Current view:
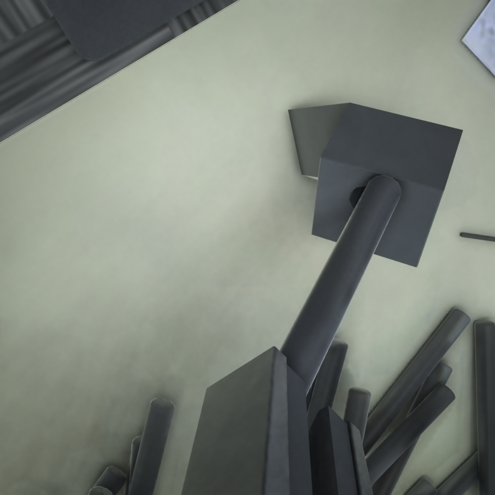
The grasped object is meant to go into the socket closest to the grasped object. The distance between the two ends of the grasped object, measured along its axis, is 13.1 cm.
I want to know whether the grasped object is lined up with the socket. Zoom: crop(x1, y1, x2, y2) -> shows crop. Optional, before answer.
crop(335, 90, 495, 250)
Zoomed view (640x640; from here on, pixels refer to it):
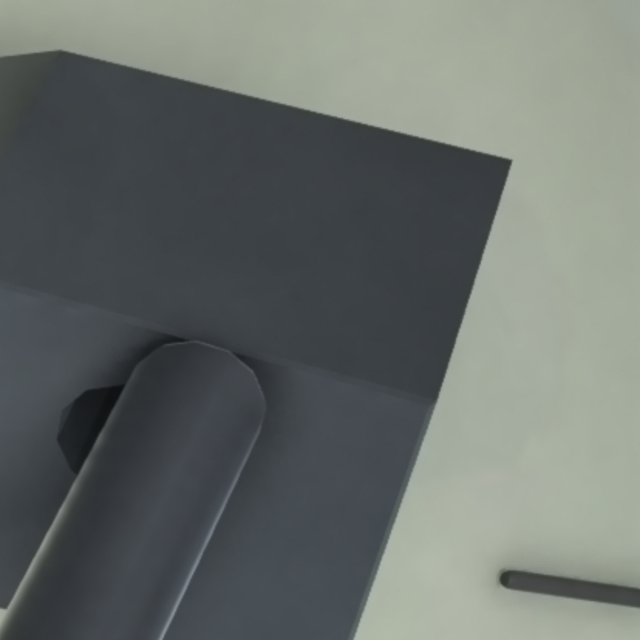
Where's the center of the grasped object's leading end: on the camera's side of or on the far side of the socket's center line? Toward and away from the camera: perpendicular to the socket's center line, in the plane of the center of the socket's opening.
camera's side
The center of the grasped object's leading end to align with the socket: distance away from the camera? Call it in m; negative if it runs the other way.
0.0107
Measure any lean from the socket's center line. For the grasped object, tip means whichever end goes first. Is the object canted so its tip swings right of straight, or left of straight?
Right
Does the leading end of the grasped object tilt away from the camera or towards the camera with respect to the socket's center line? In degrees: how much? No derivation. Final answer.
2° towards
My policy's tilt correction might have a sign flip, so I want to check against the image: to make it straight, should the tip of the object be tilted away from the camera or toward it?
The tip should be tilted away from the camera.
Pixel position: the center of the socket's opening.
(132, 446)
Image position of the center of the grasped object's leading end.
(204, 385)
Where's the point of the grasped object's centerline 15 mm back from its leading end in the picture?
(142, 509)
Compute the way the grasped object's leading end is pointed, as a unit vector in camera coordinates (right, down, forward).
[0.46, -0.70, 0.55]
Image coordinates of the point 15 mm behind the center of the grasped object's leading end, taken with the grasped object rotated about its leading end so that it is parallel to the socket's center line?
(153, 508)
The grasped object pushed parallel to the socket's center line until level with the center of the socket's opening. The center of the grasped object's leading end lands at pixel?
(209, 373)
